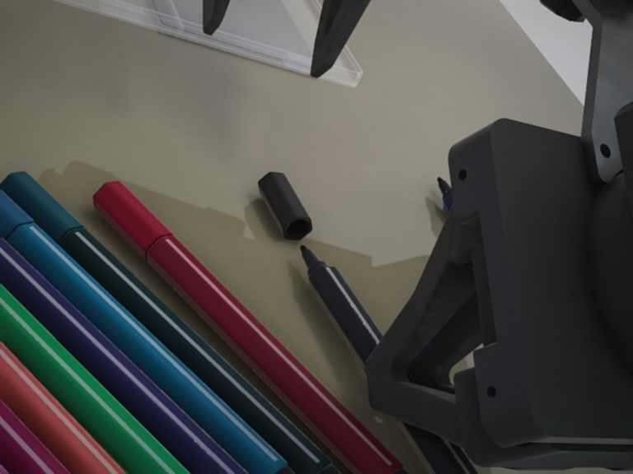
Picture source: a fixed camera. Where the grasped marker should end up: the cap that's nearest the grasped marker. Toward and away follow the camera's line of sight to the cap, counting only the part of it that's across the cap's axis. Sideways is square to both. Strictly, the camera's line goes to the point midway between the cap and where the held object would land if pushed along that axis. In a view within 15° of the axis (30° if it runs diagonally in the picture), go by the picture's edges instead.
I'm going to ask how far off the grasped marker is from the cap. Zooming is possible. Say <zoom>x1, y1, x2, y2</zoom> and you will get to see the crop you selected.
<zoom>230, 200, 350, 320</zoom>
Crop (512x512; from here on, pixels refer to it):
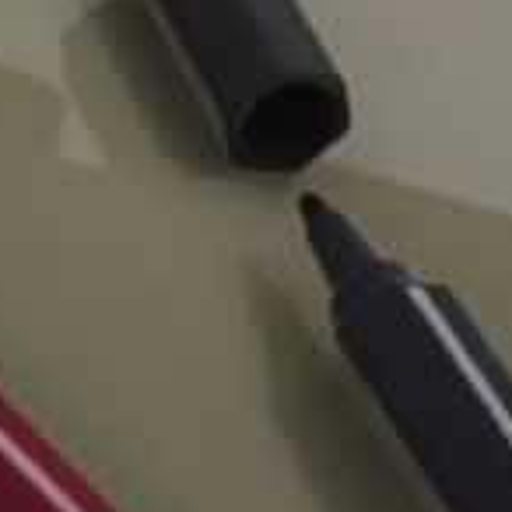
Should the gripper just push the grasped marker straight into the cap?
Not yet. Tilt the grasped marker's rear end 3° left, pivoting on its leading end. Move the grasped marker 1.8 mm right and 2.3 mm away from the camera. Then guide it straight in.
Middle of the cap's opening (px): (289, 123)
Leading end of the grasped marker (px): (302, 193)
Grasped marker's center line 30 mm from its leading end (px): (464, 434)
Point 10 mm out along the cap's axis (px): (335, 203)
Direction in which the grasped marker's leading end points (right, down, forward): [-0.40, -0.58, 0.71]
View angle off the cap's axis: 46°
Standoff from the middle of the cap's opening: 9.6 mm
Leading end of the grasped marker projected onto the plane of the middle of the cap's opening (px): (259, 117)
